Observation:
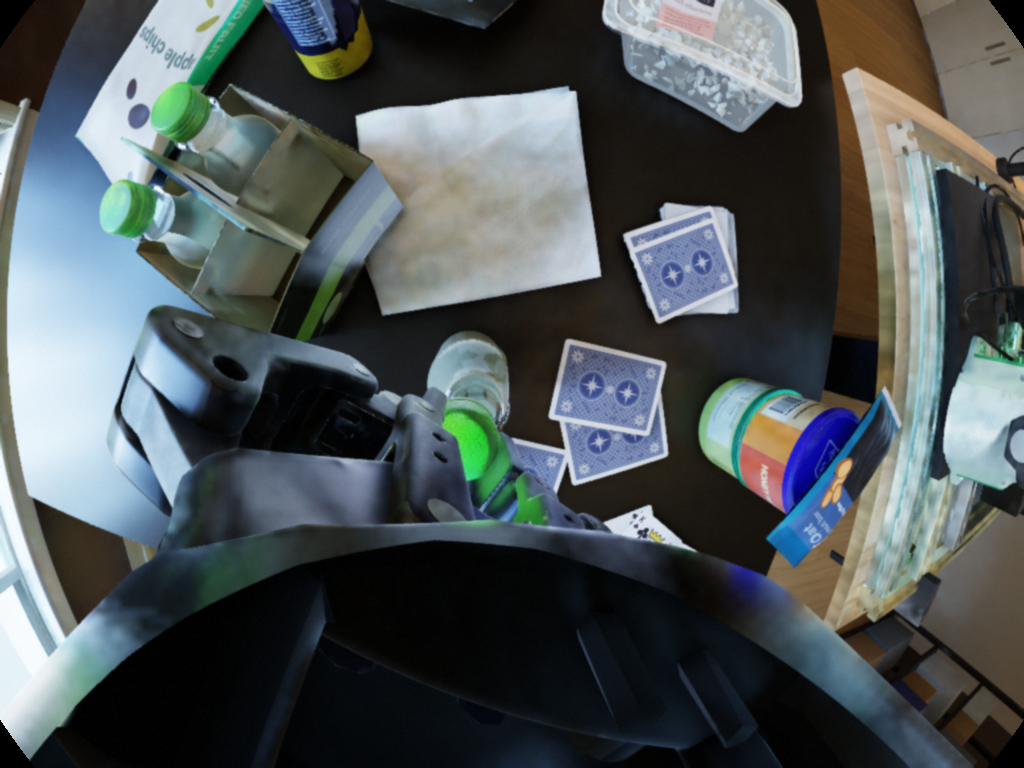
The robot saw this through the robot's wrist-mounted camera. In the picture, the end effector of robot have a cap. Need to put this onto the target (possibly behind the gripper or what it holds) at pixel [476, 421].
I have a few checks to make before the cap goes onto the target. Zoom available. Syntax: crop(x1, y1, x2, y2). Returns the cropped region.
crop(410, 370, 560, 520)
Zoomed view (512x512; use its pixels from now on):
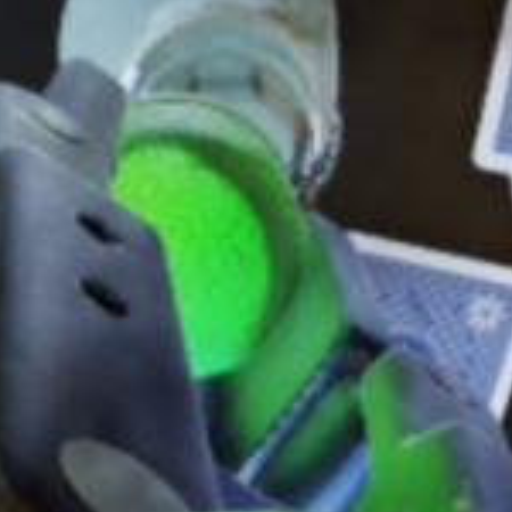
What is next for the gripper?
Move the cap 6.2 mm right and 1.8 mm towards the camera. Then slide it straight on.
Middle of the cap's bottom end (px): (173, 210)
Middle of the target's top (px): (228, 176)
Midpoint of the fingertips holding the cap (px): (162, 223)
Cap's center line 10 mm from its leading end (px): (174, 239)
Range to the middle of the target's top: 15.8 cm
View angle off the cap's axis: 17°
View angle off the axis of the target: 16°
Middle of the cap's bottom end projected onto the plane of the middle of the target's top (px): (173, 195)
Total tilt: 1°
